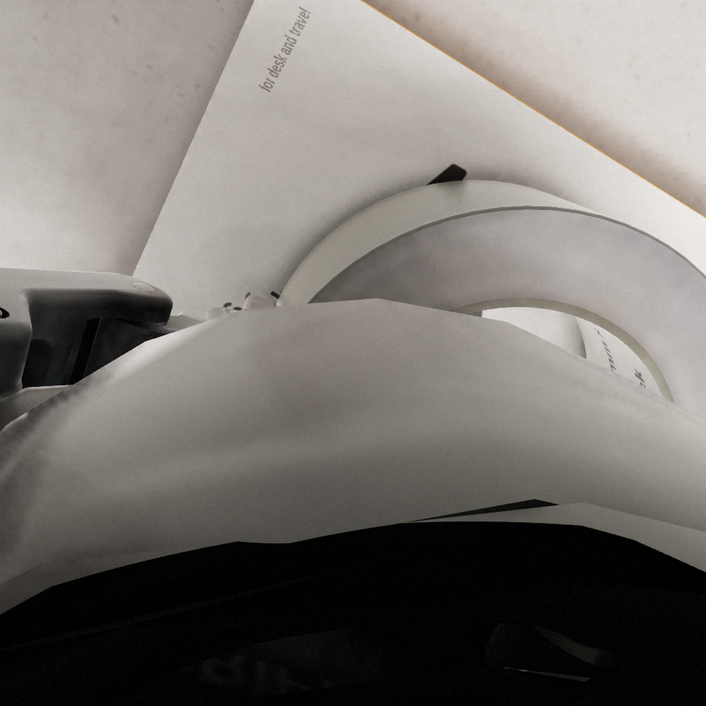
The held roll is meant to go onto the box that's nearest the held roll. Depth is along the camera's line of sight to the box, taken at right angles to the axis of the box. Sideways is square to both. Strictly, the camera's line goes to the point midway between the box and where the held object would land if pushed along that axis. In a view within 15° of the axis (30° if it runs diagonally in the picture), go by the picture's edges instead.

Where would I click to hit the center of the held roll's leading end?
(456, 385)

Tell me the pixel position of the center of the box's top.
(472, 349)

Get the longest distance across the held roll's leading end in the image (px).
405 px

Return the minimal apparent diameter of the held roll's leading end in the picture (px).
361 px

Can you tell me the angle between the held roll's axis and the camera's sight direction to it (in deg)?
25°

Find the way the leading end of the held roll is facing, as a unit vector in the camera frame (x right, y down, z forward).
[-0.01, -0.38, 0.92]

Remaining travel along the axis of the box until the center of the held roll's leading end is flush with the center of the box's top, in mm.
3.1 mm

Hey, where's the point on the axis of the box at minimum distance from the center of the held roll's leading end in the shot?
(475, 353)

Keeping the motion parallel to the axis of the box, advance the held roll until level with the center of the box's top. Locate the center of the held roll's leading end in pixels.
(454, 381)

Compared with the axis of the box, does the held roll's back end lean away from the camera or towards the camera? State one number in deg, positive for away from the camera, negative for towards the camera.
-1

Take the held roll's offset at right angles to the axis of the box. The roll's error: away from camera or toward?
Away from the camera.
